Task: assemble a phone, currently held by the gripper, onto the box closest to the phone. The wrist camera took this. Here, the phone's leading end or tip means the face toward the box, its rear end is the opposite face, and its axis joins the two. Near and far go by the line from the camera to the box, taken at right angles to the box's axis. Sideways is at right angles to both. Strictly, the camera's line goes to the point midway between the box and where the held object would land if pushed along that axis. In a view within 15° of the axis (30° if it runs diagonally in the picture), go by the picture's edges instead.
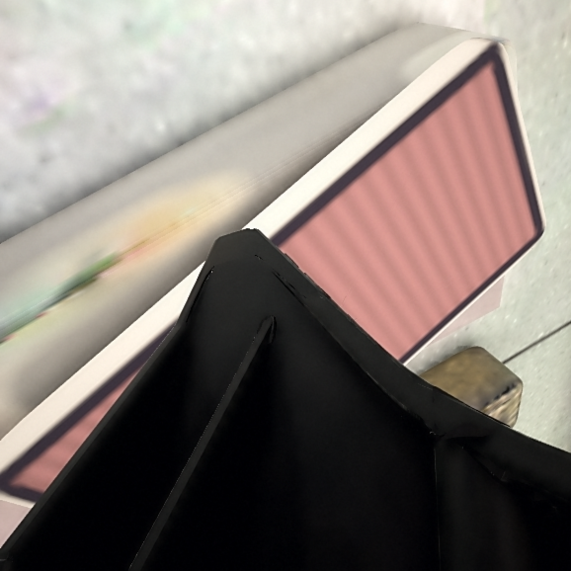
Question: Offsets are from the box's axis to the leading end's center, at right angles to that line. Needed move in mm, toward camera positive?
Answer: 3.5 mm

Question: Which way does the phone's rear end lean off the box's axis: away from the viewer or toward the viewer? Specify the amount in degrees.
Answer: 1° toward

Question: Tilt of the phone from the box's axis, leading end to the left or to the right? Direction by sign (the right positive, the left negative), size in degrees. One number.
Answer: 0

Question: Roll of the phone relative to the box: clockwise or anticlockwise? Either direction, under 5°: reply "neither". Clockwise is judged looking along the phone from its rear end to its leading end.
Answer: anticlockwise

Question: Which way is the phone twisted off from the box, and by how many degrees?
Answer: Counterclockwise, 12°

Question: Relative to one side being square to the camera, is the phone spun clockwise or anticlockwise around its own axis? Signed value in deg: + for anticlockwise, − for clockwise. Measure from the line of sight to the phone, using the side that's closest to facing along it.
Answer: 3
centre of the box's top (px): (297, 296)
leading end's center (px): (312, 318)
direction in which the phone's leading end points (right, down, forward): [-0.47, -0.47, 0.75]
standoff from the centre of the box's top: 8.0 mm
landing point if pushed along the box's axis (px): (300, 304)
